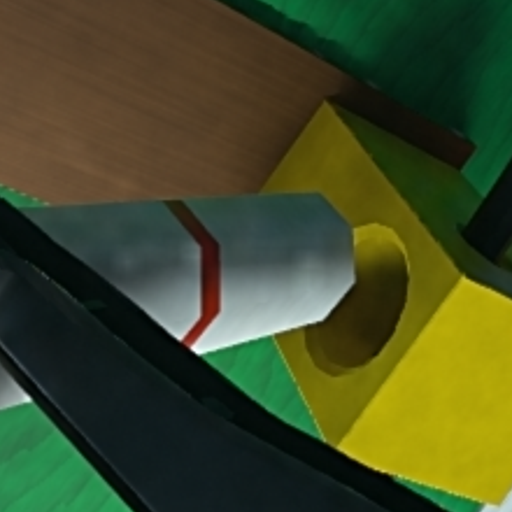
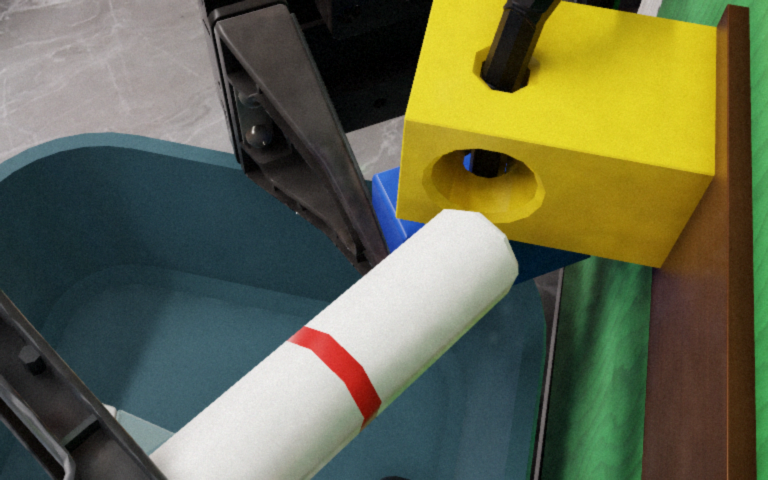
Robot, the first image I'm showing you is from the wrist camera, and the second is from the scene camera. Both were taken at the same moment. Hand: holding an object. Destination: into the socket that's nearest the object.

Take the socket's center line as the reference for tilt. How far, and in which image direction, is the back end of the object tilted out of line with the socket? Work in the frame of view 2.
32° to the left

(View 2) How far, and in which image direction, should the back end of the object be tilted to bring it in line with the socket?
32° to the right

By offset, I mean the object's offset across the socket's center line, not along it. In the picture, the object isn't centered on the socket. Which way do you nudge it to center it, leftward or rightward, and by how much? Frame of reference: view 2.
Leftward, 1.9 mm

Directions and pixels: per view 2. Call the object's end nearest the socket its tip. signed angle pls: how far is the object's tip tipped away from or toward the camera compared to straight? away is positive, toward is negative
+4°

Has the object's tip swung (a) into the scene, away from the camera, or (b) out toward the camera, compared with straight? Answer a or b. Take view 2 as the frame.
a

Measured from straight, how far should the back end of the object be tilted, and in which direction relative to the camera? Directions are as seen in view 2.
4°, away from the camera

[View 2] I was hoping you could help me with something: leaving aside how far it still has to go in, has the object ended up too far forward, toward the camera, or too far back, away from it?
back

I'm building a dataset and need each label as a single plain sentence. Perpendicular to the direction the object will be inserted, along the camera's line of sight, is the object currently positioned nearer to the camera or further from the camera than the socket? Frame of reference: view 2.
It is positioned further from the camera.

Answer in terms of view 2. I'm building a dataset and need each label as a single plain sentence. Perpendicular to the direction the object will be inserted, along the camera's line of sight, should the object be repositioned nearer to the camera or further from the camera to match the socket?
It should be repositioned nearer to the camera.
